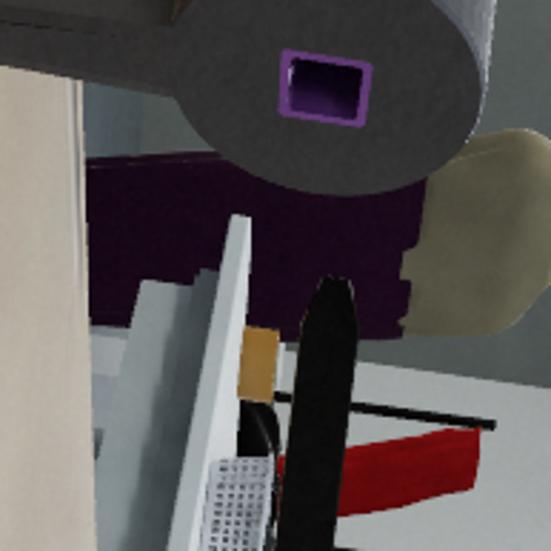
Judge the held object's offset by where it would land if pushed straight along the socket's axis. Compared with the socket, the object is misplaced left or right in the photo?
Right
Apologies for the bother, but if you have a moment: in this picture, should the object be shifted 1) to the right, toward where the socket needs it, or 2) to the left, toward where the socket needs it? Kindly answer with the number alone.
2
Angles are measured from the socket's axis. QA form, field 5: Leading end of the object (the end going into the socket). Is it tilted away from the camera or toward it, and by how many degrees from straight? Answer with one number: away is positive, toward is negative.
-4°
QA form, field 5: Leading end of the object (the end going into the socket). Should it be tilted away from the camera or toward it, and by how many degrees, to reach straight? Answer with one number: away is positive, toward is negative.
4°
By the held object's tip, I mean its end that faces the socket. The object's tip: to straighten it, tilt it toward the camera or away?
Away, by 4°.
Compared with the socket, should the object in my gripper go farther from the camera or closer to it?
It should go farther from the camera.
